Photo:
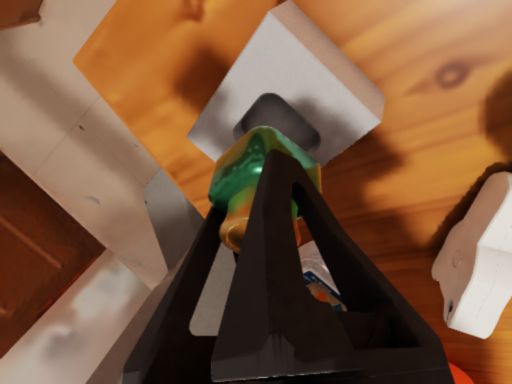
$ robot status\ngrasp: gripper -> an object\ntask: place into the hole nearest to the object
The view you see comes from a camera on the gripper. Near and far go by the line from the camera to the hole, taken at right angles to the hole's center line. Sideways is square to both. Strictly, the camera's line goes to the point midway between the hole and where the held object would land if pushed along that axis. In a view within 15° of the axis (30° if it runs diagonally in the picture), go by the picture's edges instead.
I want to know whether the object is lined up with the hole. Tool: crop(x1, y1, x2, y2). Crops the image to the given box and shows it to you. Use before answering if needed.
crop(180, 30, 390, 240)
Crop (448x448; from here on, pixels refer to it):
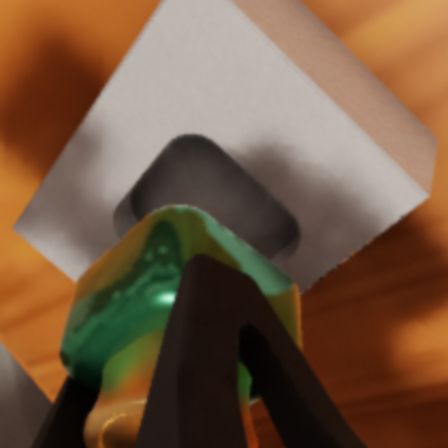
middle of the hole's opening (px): (201, 230)

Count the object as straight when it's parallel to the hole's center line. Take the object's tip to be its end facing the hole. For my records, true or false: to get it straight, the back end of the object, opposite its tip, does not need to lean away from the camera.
True

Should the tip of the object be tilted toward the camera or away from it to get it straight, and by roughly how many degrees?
Away from the camera, 3°
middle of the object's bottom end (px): (185, 287)

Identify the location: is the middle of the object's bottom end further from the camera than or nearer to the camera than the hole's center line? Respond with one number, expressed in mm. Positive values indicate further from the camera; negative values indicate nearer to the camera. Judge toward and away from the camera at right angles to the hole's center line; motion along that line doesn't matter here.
-5.0

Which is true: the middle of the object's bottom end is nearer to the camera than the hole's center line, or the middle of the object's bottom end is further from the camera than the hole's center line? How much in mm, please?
5.0 mm nearer
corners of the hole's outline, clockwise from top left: (188, 117), (316, 236), (212, 322), (101, 225)
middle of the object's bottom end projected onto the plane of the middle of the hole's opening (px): (223, 224)

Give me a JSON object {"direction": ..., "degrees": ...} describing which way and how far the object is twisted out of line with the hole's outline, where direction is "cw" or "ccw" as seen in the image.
{"direction": "cw", "degrees": 6}

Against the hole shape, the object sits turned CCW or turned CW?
CW
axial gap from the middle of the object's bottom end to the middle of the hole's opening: 29.5 mm
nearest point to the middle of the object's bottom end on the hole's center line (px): (160, 292)

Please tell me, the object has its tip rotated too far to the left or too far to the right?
Too far to the left.

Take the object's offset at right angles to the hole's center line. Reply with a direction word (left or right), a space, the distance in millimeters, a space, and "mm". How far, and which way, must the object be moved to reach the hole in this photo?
left 4.0 mm

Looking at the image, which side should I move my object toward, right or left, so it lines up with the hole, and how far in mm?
Left, 4.0 mm
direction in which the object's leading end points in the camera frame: [0.10, -0.78, 0.62]
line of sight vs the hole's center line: 34°
